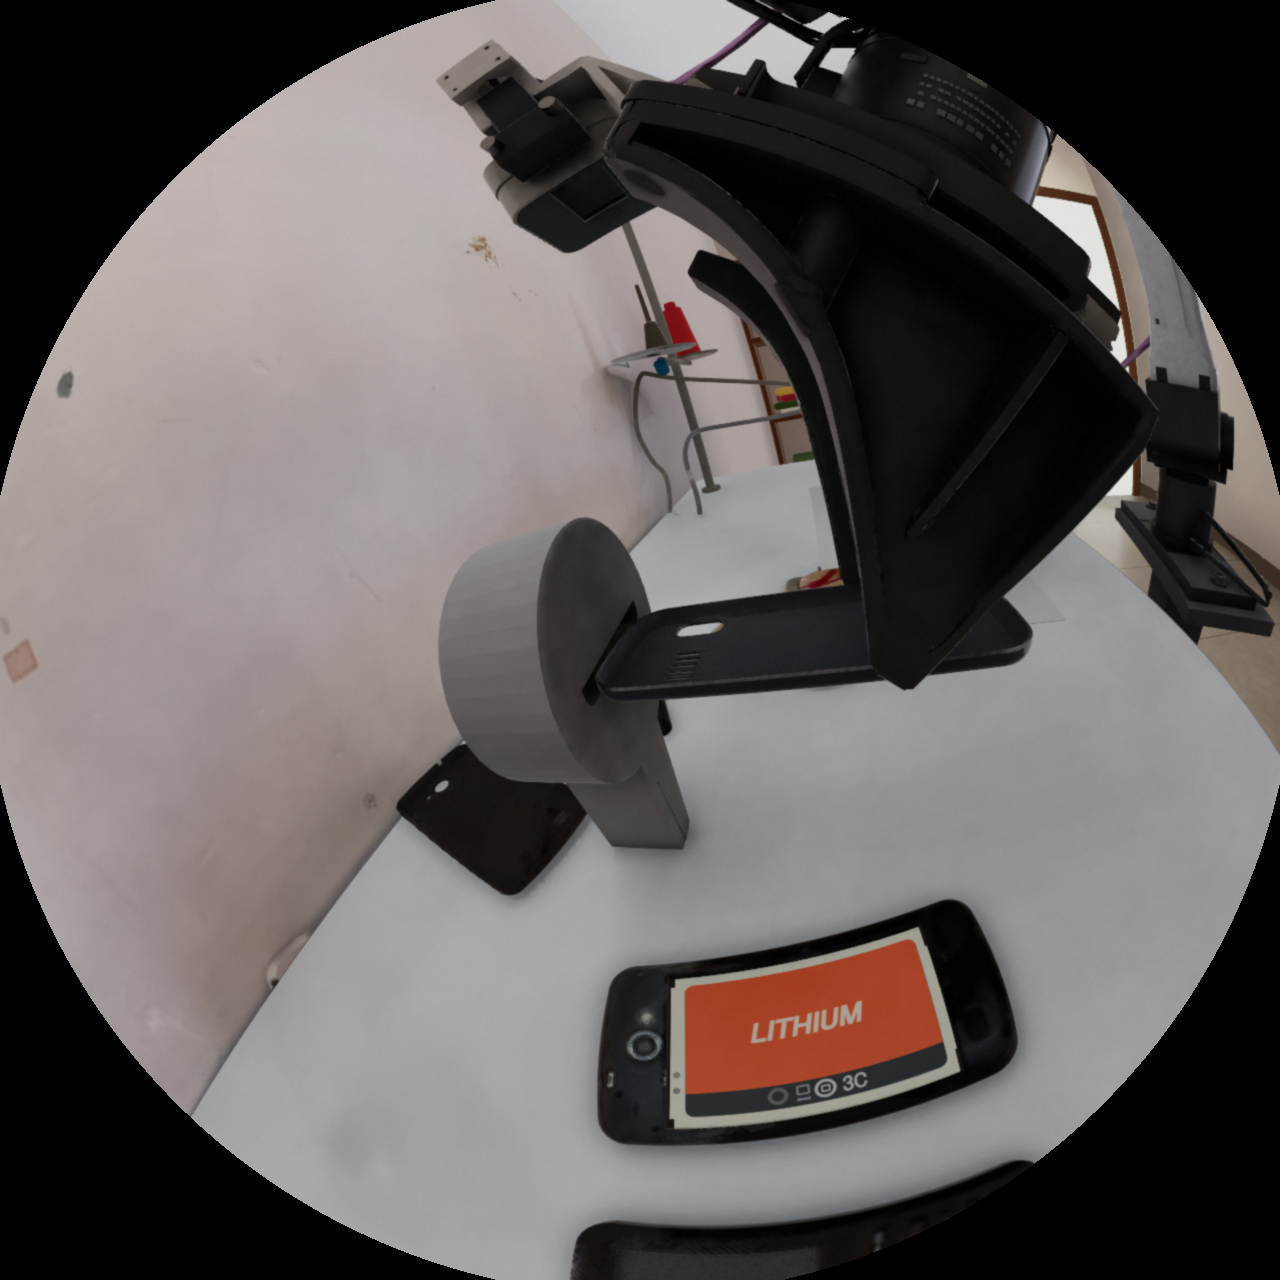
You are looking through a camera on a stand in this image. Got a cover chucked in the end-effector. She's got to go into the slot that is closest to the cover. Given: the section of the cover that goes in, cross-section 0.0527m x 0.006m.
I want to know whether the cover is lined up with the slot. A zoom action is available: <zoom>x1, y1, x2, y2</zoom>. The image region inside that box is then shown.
<zoom>470, 360, 1190, 1080</zoom>
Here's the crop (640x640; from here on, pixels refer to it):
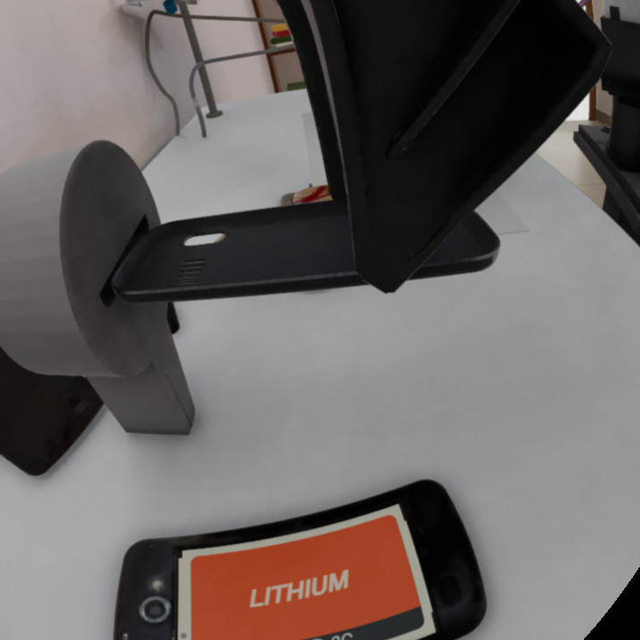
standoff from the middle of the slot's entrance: 0.7 mm
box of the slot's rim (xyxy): [101, 214, 148, 307]
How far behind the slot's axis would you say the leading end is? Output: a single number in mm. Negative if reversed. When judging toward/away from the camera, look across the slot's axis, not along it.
-0.6
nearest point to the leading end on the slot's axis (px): [130, 256]
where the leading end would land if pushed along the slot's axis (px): [128, 260]
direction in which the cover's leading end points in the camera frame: [-0.92, 0.10, 0.38]
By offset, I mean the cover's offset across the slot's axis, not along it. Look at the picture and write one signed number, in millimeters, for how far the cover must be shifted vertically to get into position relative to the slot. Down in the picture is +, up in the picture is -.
-1.5 mm
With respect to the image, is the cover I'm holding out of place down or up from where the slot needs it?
down
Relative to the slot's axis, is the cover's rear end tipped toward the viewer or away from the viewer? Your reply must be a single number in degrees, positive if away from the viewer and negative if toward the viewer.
-1.4
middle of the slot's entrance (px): [128, 256]
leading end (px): [130, 260]
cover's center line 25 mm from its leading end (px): [198, 253]
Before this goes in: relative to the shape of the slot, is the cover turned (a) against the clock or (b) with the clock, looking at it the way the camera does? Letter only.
b
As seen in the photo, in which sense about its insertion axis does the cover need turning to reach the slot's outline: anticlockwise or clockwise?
anticlockwise
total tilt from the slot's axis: 1.9°
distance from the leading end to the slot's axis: 1.6 mm
